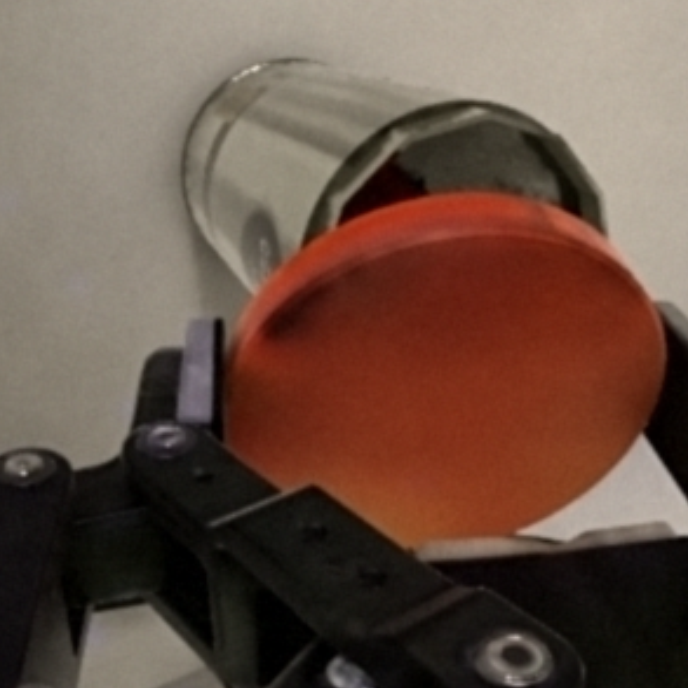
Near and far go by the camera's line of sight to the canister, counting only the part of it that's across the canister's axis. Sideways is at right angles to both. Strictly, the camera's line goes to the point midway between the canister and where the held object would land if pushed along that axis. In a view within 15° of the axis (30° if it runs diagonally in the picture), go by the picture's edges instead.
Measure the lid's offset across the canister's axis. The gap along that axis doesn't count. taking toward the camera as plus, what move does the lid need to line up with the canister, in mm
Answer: -11 mm

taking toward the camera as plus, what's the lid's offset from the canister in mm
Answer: +11 mm

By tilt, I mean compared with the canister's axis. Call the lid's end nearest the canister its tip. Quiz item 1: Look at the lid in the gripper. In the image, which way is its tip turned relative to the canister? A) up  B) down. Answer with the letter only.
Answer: A

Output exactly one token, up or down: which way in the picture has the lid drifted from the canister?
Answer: down

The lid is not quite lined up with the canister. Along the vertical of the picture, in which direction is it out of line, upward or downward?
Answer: Downward

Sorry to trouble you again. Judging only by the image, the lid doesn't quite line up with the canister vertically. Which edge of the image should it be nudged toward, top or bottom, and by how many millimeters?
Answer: Top, 19 mm
